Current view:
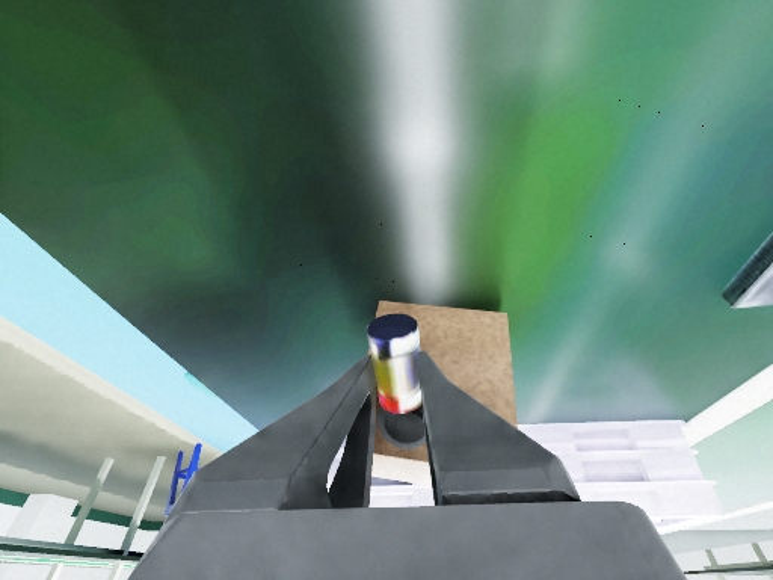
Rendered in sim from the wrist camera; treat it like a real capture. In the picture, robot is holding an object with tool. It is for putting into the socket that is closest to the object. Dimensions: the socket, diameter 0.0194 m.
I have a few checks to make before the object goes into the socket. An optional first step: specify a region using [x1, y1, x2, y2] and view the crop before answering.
[320, 290, 500, 470]
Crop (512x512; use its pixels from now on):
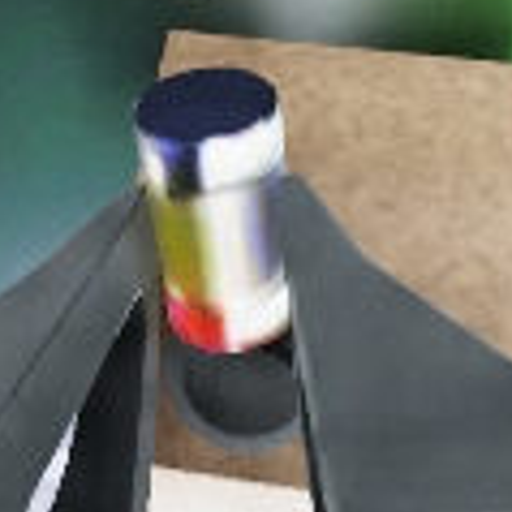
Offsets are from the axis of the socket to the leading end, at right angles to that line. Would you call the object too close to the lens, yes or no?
No
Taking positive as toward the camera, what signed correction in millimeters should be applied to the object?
+5.7 mm
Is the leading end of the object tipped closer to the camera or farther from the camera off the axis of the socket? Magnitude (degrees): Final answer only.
Closer, 23 degrees
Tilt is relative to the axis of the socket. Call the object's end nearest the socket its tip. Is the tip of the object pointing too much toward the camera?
Yes
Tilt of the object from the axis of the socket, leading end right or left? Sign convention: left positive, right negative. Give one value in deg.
-7
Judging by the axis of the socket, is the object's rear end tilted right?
No
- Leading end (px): (234, 304)
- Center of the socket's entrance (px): (246, 365)
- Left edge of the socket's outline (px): (178, 363)
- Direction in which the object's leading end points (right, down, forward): [0.13, 0.90, 0.43]
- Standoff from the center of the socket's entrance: 7.9 mm
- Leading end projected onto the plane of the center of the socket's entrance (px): (234, 327)
